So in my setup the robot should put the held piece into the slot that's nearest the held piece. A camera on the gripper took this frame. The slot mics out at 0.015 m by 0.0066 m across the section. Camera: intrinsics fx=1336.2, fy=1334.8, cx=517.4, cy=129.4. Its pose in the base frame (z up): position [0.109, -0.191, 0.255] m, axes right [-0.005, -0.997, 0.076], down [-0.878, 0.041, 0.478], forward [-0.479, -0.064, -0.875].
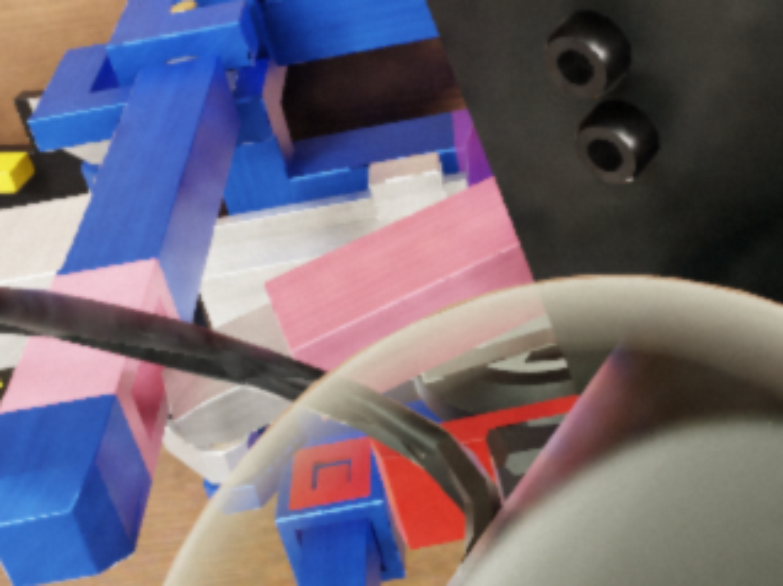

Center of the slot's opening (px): [153, 365]
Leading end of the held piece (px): [172, 407]
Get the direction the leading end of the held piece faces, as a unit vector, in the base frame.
[-0.27, 0.92, 0.29]
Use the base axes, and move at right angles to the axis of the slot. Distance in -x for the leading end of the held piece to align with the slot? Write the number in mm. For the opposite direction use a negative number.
-2.1
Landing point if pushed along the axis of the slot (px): [152, 411]
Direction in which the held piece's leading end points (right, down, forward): [-0.89, 0.41, -0.19]
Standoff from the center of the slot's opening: 2.2 mm
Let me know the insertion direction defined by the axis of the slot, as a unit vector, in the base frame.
[-0.16, 0.99, 0.00]
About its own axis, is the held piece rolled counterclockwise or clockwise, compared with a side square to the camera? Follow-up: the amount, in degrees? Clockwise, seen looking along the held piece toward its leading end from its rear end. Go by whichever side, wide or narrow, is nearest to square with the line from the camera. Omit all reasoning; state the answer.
Counterclockwise, 35 degrees
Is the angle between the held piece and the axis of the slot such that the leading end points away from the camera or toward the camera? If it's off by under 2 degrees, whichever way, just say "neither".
Toward
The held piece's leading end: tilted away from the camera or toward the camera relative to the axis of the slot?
Toward
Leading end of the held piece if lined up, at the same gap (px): [173, 362]
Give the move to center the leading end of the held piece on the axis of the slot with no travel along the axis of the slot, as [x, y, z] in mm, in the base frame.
[2.1, 0.3, -4.9]
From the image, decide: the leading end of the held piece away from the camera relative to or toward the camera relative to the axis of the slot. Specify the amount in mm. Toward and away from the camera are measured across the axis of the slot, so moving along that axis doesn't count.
Toward, 2.6 mm
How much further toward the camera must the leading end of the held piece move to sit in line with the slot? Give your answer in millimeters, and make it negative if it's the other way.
-2.6
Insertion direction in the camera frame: [-0.98, 0.18, 0.02]
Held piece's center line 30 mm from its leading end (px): [434, 283]
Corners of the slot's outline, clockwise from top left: [156, 295], [174, 342], [150, 441], [130, 391]
